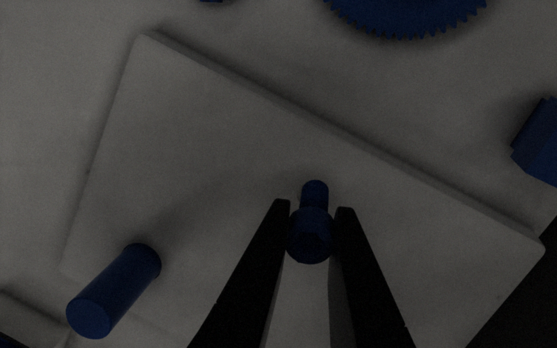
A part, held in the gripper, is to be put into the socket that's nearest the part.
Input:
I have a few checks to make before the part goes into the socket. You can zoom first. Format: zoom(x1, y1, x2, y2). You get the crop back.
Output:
zoom(240, 110, 390, 260)
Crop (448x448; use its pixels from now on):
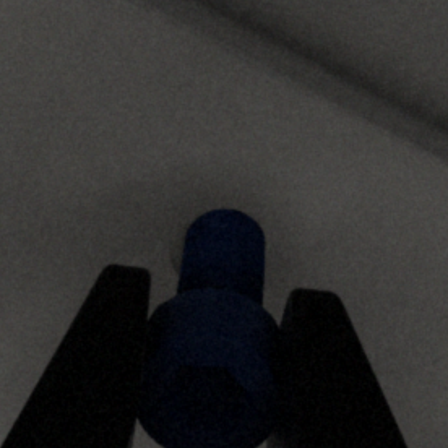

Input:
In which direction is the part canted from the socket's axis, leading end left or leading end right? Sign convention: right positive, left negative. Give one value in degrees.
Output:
-6

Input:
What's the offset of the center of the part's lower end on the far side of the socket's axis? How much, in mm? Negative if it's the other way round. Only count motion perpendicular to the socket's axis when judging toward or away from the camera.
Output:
-8.8

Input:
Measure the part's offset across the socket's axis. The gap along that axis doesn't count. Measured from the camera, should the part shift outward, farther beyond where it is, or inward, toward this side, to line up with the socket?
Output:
Outward

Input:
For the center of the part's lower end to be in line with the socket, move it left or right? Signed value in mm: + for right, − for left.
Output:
-1.2

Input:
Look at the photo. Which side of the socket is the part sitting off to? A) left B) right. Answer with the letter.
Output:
B

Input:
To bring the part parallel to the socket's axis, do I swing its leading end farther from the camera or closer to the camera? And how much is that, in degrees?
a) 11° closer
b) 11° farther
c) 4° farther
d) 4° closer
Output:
c

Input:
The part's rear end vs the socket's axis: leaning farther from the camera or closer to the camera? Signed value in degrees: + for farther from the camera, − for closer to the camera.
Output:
4
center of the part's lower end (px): (225, 241)
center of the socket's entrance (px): (208, 254)
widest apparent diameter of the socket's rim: 78 px
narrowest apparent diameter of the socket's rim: 71 px
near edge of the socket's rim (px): (220, 220)
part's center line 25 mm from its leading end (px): (210, 374)
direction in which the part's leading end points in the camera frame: [0.12, -0.42, 0.90]
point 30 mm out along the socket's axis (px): (167, 370)
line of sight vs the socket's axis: 23°
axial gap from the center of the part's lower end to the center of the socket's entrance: 16.3 mm
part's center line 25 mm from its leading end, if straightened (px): (190, 346)
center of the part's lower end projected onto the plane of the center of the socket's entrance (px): (242, 189)
